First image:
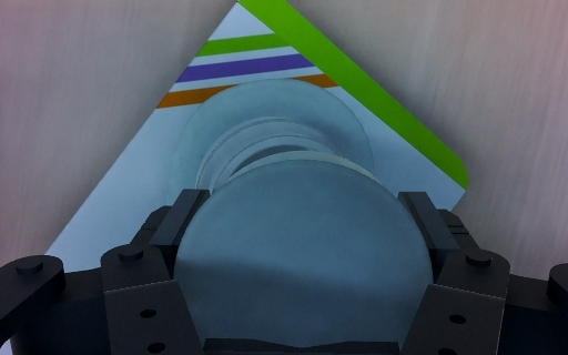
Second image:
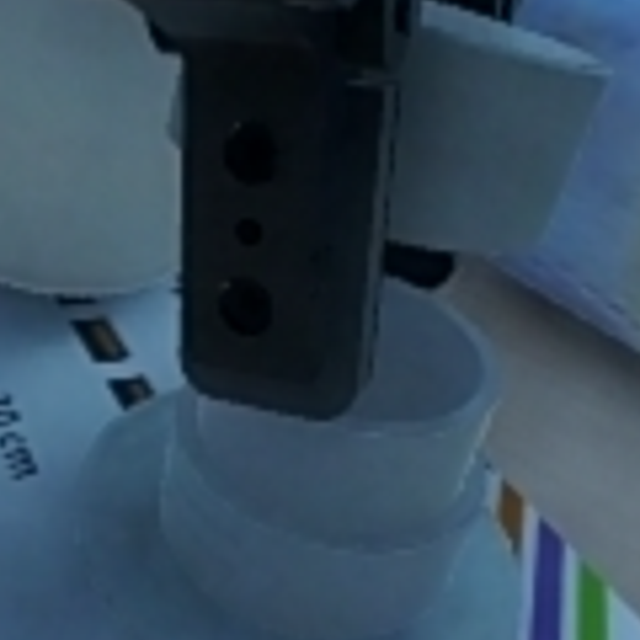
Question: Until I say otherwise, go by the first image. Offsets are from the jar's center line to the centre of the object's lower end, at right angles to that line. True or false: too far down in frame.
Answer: True

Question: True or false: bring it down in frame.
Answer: False

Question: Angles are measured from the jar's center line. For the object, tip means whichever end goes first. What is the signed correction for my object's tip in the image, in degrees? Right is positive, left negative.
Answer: -11°
